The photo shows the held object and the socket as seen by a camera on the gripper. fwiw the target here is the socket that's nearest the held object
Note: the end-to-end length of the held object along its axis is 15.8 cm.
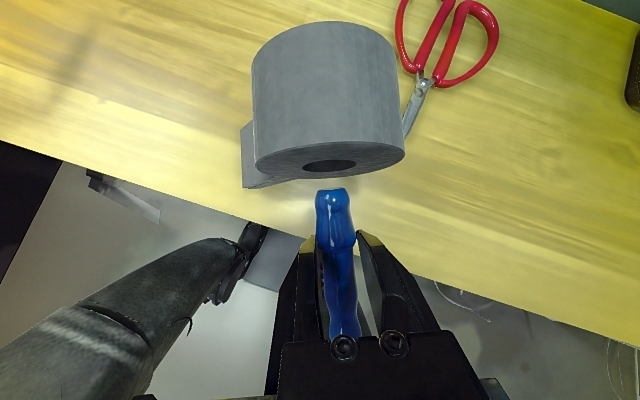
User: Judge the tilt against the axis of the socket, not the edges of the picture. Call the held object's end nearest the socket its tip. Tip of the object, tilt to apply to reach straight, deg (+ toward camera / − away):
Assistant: -12.3°
